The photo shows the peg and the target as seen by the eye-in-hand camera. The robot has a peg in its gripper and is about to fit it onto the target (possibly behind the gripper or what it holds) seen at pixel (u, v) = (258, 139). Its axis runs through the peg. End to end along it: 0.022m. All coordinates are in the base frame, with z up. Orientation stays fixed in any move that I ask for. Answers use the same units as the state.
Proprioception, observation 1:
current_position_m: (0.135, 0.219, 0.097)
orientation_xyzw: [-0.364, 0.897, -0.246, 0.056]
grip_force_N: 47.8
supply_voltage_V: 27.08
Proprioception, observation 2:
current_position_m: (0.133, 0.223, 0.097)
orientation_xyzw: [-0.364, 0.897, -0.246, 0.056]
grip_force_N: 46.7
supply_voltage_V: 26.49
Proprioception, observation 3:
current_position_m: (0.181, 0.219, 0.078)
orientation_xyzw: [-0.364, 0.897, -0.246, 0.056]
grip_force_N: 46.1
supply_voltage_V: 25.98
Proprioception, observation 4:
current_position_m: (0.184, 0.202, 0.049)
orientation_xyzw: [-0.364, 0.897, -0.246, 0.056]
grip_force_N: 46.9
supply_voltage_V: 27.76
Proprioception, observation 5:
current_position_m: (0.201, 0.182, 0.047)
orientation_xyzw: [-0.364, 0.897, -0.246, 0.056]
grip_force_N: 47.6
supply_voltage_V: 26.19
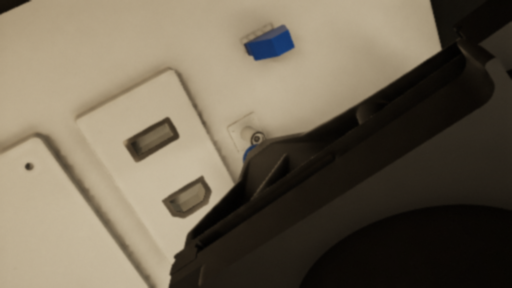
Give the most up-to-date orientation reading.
[-0.364, 0.897, -0.246, 0.056]
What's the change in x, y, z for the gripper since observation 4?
(0.017, -0.020, -0.002)
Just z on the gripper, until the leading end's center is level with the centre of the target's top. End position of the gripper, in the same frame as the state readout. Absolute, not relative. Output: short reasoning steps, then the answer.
Now at (0.201, 0.182, 0.047)
Move by (0.000, 0.000, -0.014)
x: 0.201 + 0.000 = 0.201
y: 0.182 + 0.000 = 0.182
z: 0.047 - 0.014 = 0.033
So: (0.201, 0.182, 0.033)
